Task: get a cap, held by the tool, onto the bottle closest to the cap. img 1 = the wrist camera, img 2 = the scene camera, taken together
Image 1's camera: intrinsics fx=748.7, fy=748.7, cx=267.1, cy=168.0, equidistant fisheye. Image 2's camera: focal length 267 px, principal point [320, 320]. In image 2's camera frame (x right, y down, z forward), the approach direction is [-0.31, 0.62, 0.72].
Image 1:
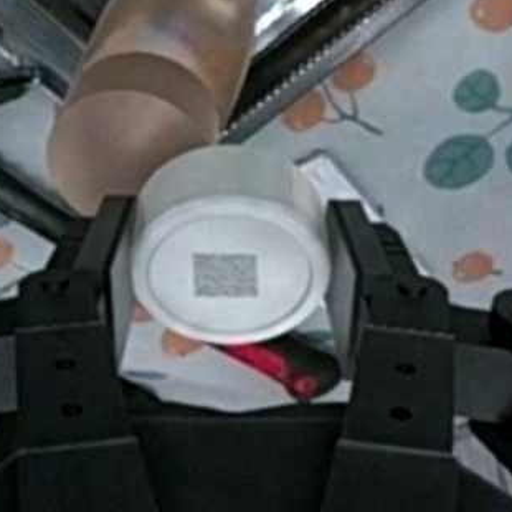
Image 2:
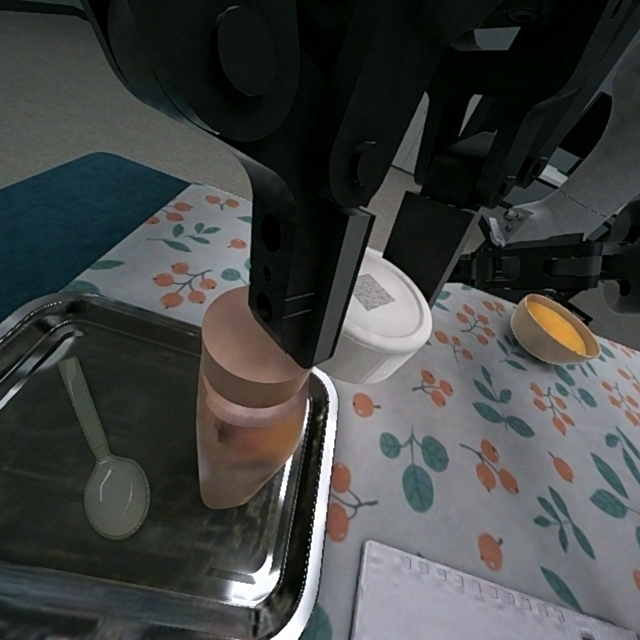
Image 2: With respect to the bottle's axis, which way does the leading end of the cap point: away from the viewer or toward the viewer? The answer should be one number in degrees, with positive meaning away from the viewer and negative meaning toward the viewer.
-2
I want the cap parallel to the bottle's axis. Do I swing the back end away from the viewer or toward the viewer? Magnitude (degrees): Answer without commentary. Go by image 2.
Toward, 2 degrees
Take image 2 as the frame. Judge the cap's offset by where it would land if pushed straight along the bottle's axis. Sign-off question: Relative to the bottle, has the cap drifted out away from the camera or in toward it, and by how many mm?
Out away from the camera, 11.1 mm
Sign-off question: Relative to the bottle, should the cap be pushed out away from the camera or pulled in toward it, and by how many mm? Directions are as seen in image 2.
In toward the camera, 11.1 mm
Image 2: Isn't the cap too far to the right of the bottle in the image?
Yes
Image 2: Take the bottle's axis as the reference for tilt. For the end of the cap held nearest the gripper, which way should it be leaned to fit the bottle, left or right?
left
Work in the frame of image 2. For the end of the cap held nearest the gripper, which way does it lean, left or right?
right
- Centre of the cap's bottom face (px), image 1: [229, 222]
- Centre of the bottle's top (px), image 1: [128, 165]
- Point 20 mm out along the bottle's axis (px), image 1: [111, 223]
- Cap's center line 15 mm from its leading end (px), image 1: [229, 269]
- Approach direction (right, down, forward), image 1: [0.01, -0.56, 0.83]
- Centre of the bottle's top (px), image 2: [267, 327]
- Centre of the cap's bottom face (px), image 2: [345, 326]
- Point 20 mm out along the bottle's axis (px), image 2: [280, 280]
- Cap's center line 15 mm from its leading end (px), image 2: [367, 296]
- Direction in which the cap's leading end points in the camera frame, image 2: [-0.37, 0.62, 0.70]
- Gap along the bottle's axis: 3.6 mm
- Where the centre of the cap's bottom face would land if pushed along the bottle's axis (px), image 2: [341, 333]
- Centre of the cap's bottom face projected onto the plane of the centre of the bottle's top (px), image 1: [230, 212]
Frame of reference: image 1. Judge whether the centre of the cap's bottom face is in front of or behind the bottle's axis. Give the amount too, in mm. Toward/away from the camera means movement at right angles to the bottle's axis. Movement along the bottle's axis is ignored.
Behind, 7.4 mm
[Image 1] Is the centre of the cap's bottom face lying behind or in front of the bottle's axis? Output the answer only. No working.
Behind
